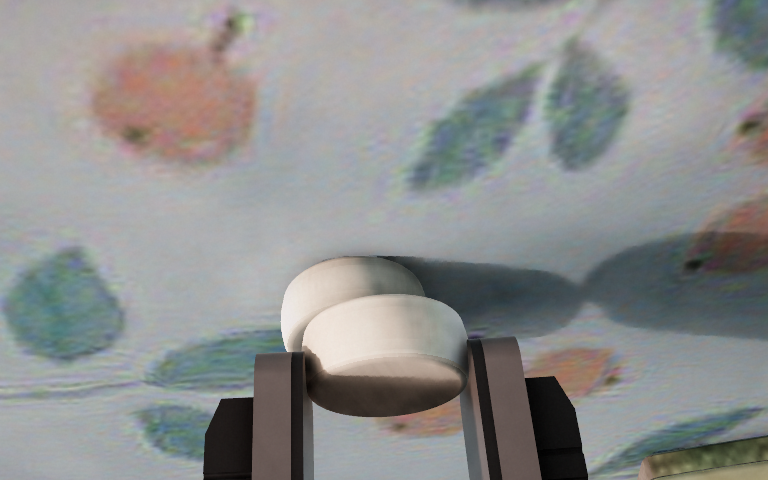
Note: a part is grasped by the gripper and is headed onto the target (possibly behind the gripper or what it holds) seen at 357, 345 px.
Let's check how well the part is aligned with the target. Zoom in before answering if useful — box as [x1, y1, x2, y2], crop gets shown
[200, 70, 600, 470]
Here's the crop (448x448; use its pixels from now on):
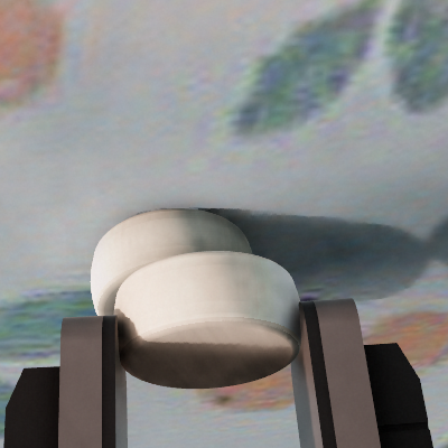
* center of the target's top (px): (176, 308)
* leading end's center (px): (205, 288)
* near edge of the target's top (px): (171, 262)
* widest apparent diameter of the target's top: 162 px
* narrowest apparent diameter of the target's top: 85 px
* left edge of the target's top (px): (94, 315)
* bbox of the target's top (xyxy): [95, 262, 256, 348]
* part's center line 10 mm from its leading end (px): (210, 358)
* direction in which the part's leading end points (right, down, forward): [-0.07, -0.86, 0.51]
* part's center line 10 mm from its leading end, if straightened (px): (211, 354)
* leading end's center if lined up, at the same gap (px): (178, 339)
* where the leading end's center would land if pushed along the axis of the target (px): (202, 256)
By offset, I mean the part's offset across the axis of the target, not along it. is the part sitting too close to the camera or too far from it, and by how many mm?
too close to the camera, 13.0 mm
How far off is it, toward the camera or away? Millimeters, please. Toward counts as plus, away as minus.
+13.0 mm
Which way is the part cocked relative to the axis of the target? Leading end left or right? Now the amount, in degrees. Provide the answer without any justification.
0.8° right
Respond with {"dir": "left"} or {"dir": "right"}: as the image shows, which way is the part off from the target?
{"dir": "right"}
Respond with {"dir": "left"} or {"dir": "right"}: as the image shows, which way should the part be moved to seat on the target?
{"dir": "left"}
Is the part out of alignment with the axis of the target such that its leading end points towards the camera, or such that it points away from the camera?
towards
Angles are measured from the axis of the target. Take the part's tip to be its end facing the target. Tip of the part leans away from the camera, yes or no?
No
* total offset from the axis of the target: 13.7 mm
